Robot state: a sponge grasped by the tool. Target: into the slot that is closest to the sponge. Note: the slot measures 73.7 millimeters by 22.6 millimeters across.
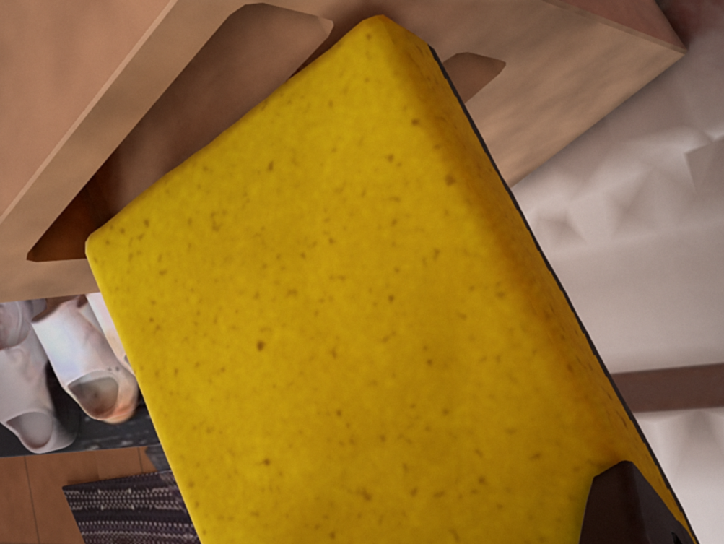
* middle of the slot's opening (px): [168, 151]
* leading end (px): [244, 139]
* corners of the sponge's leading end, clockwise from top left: [76, 236], [372, 2], [424, 35], [149, 242]
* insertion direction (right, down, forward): [-0.45, -0.86, 0.26]
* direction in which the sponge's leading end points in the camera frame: [-0.43, -0.87, 0.24]
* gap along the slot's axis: 3.5 mm
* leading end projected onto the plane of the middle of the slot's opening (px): [236, 123]
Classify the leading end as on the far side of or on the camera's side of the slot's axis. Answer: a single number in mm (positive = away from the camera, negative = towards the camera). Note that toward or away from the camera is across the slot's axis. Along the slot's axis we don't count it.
1.2
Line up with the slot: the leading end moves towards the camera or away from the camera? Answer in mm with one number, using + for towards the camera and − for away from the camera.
1.2
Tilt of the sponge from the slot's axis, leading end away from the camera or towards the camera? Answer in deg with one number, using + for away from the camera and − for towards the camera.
-1
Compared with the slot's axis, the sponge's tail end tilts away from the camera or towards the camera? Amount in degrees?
away, 1°
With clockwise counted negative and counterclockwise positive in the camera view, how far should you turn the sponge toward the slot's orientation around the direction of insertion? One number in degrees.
+11°
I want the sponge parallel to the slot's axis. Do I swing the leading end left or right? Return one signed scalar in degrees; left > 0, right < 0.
1
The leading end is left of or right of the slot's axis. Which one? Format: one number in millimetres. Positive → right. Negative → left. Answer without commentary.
13.0
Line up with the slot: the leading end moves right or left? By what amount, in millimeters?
left, 13.0 mm
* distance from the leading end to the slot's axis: 13.1 mm
